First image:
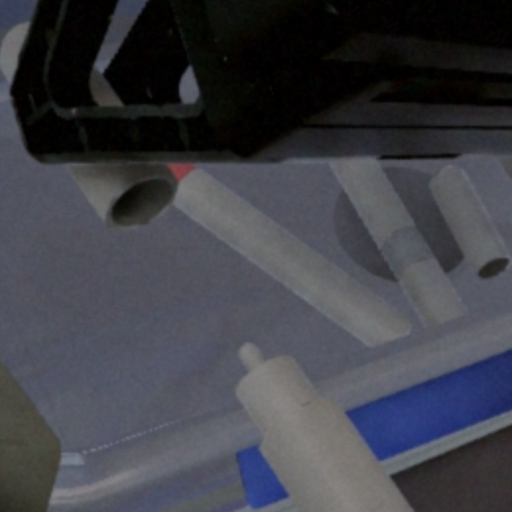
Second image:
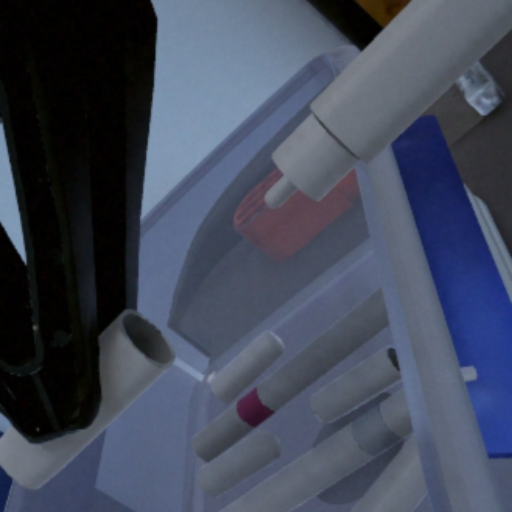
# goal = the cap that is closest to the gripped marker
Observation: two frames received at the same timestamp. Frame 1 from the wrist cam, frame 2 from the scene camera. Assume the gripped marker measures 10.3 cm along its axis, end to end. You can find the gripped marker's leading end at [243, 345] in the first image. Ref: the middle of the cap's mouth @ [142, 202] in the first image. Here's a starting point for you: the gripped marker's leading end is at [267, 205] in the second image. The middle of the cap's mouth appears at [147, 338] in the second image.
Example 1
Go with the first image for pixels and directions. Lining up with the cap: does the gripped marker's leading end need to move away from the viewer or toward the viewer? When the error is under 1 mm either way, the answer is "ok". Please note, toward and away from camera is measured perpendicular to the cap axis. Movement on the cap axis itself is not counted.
Away
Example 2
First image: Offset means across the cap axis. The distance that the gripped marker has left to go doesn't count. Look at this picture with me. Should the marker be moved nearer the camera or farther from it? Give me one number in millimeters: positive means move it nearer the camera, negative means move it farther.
-2 mm
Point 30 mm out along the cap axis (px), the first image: [240, 341]
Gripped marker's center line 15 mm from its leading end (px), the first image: [294, 421]
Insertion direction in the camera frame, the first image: [-0.59, -0.78, 0.23]
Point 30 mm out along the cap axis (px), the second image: [268, 219]
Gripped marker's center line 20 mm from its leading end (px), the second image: [361, 112]
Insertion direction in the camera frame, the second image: [-0.65, 0.67, 0.37]
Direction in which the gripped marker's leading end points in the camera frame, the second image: [-0.64, 0.66, 0.39]
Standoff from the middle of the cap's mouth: 32 mm
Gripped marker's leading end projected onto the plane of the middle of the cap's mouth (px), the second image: [137, 333]
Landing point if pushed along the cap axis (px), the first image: [138, 196]
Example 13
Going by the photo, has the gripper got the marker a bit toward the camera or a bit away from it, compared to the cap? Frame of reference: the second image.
A bit toward the camera, 1 mm.
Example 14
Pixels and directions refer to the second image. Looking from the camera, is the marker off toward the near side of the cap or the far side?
Near side
